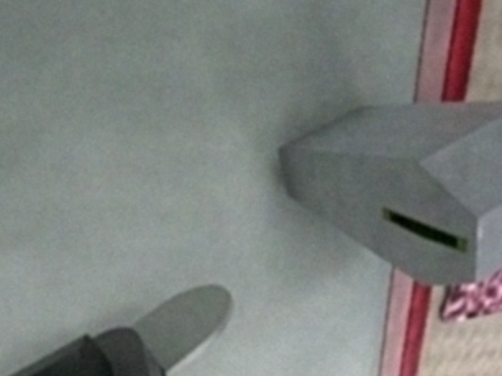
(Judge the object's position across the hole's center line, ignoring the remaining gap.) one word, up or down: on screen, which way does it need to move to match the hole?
down
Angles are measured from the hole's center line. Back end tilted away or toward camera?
away
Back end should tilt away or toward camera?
toward
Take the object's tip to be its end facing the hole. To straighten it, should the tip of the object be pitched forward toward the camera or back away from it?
The tip should be pitched back away from the camera.
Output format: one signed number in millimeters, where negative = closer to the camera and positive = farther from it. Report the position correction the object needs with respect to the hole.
5.2
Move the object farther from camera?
Yes
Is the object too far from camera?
No
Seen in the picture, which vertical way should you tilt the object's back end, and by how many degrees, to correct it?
Up, 8°
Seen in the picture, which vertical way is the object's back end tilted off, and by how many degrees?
Down, 8°
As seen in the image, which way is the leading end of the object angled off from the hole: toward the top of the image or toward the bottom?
top
